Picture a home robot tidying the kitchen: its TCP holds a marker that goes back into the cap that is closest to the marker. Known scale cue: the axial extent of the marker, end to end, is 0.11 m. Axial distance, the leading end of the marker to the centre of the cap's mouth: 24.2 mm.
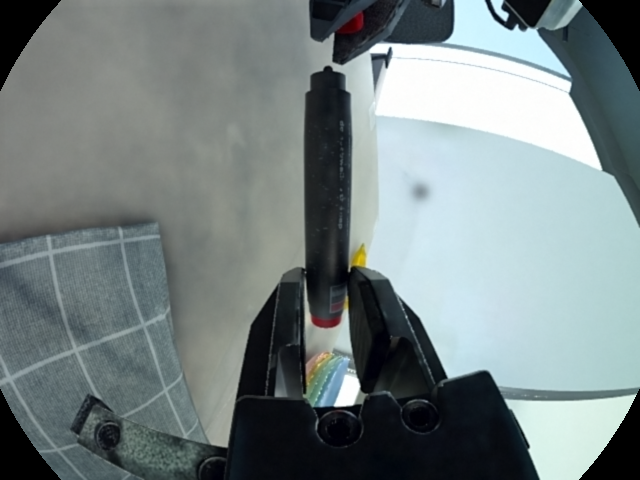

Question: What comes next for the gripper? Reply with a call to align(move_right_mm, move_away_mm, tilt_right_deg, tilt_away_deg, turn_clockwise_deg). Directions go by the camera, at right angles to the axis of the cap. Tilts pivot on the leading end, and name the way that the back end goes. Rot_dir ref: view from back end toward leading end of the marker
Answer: align(3.5, 3.3, -5, 1, 0)
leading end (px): (328, 65)
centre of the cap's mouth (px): (341, 23)
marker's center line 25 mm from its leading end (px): (328, 124)
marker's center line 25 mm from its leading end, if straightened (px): (322, 124)
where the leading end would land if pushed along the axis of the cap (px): (333, 18)
